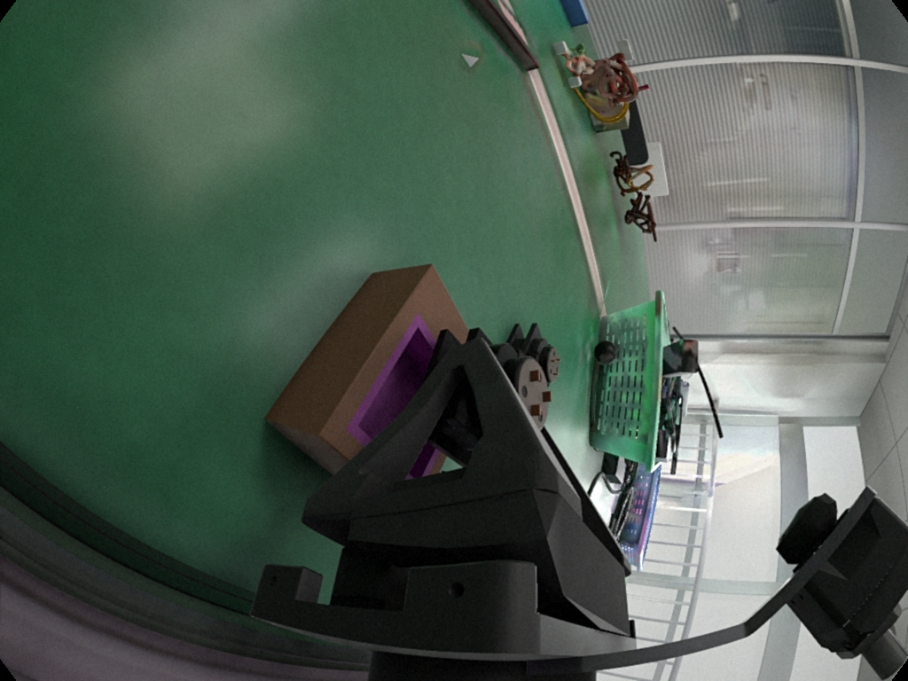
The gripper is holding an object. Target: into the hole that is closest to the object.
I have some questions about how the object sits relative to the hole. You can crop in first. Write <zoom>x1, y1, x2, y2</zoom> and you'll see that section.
<zoom>290, 280, 570, 560</zoom>
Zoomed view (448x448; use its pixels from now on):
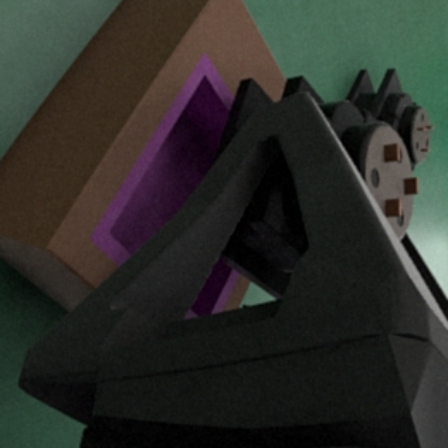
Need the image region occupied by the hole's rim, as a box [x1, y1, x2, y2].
[108, 74, 274, 324]
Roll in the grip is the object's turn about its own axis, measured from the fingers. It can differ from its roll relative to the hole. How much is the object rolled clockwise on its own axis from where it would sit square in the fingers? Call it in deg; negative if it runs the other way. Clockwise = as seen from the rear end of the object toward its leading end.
-6
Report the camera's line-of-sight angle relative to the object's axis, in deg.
54°
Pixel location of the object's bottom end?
x=262, y=195
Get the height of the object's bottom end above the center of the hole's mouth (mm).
9.4 mm
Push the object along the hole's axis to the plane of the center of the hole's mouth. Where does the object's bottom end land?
x=232, y=192
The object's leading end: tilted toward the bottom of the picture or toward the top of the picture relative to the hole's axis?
Down
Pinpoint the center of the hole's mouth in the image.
x=204, y=203
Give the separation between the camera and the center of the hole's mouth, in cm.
15.2 cm
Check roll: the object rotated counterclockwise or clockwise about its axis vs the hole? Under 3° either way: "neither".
Counterclockwise
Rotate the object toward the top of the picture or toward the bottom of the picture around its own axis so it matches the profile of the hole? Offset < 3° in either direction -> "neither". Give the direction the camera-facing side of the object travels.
Up
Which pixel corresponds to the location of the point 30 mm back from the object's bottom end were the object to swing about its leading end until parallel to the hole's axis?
x=371, y=206
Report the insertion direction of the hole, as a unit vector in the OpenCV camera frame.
[-0.83, 0.00, 0.56]
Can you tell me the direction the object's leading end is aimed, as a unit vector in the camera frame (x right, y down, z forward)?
[-0.80, 0.16, 0.57]
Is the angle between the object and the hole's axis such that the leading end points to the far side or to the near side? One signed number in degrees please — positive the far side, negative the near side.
3
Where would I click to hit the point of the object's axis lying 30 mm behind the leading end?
x=369, y=185
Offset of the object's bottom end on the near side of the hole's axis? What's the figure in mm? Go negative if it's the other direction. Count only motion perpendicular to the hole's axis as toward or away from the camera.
-11.1
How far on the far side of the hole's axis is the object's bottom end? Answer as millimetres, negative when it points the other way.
11.1
